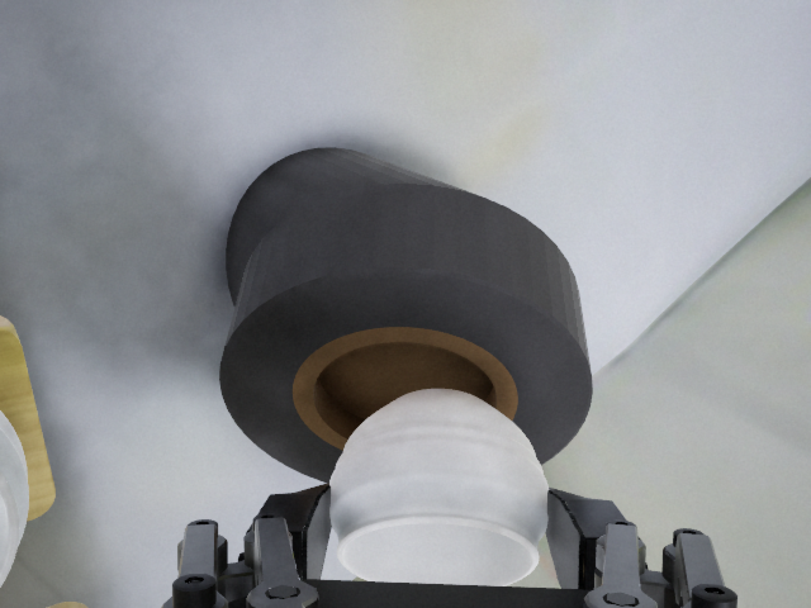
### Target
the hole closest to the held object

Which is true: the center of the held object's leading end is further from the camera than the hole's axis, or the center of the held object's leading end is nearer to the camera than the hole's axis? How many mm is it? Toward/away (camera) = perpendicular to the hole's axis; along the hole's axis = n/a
Nearer, 0.6 mm
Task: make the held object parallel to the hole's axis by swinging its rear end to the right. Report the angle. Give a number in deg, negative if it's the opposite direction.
0
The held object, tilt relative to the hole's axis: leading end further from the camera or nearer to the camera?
Nearer
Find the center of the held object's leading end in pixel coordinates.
x=439, y=414
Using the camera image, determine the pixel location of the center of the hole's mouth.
x=404, y=402
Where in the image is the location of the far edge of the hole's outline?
x=404, y=453
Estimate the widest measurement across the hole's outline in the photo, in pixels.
183 px
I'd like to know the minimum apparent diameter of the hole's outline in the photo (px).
111 px
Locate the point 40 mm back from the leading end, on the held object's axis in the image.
x=437, y=543
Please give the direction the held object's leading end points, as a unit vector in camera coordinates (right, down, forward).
[0.04, -0.79, 0.62]
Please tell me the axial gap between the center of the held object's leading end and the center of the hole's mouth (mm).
4.6 mm
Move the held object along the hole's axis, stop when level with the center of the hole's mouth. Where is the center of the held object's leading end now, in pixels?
x=439, y=402
